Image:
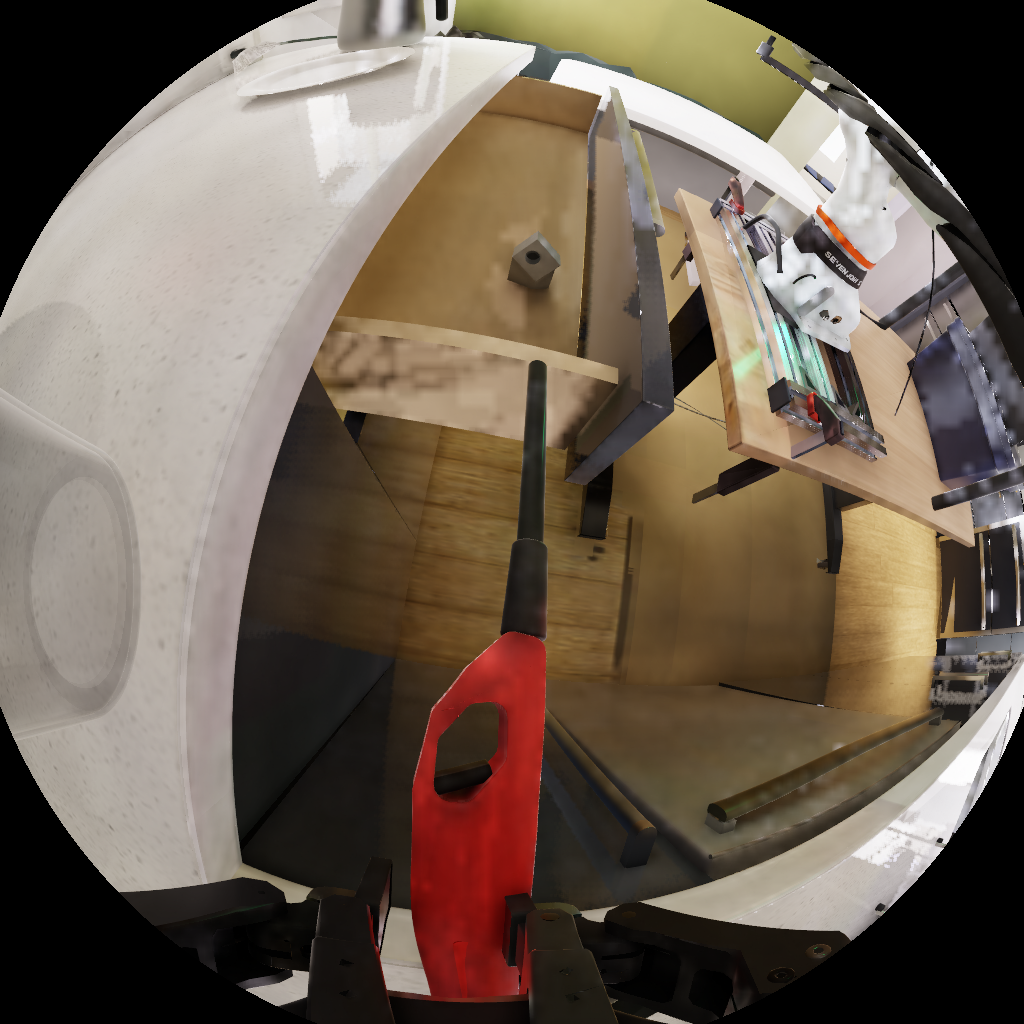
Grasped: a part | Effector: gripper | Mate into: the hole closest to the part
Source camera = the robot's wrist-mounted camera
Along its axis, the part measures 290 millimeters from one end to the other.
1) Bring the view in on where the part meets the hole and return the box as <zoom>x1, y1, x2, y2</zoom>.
<zoom>450, 210, 660, 420</zoom>
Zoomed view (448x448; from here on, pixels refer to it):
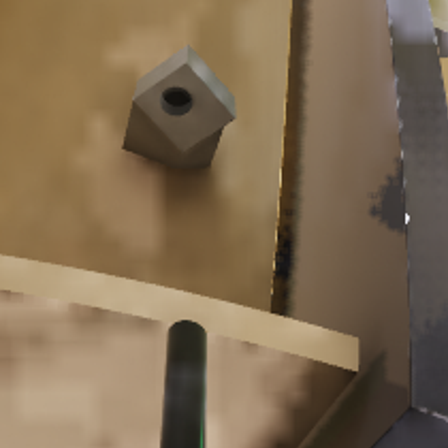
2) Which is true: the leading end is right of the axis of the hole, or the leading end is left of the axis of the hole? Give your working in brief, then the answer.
Leading end at (187, 334), hole at (176, 101)
Gap along the axis ≈ 171.8 mm
Pushed straight in, it lands at (200, 101)
Its miss has a component of 24.4 px right
Scale that way ≈ 2.44 px/mm
Offset = 24.4 / 2.44 = 10.0 mm
Final answer: Right
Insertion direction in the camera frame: [0.08, -0.85, 0.52]
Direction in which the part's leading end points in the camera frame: [0.08, -0.86, 0.51]
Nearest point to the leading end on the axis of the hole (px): (146, 335)
